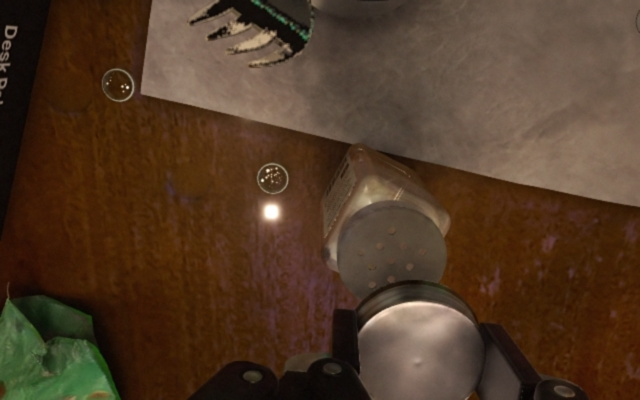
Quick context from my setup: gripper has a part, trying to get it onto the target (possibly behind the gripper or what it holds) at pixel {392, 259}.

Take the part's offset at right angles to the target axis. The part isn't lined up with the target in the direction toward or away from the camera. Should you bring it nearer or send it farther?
Nearer
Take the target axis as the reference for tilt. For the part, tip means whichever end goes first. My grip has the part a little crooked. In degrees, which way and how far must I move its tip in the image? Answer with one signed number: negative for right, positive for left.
2.3°
